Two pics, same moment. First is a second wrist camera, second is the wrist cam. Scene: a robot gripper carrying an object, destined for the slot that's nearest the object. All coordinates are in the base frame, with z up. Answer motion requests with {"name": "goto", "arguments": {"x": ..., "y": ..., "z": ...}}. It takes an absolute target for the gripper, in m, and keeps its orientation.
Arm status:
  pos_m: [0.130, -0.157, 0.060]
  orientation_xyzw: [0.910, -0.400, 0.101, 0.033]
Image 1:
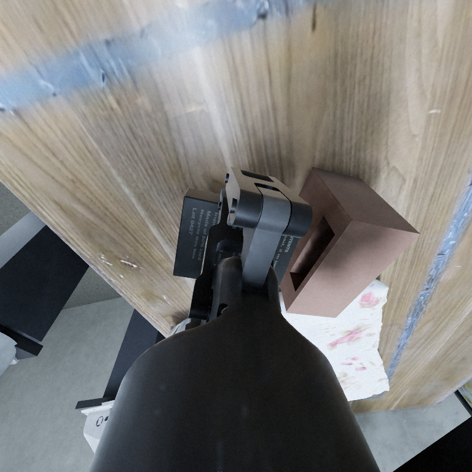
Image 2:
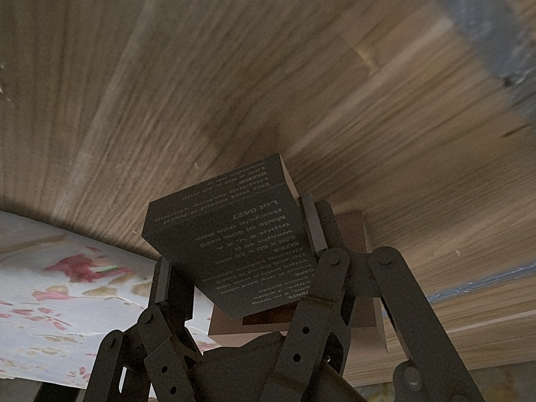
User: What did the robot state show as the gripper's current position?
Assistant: [0.130, -0.157, 0.060]
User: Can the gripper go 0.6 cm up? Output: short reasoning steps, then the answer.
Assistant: Now at [0.130, -0.157, 0.060]
Move by [0.000, 0.000, 0.006]
x: 0.130 + 0.000 = 0.130
y: -0.157 + 0.000 = -0.157
z: 0.060 + 0.006 = 0.066
Answer: {"name": "goto", "arguments": {"x": 0.130, "y": -0.157, "z": 0.066}}
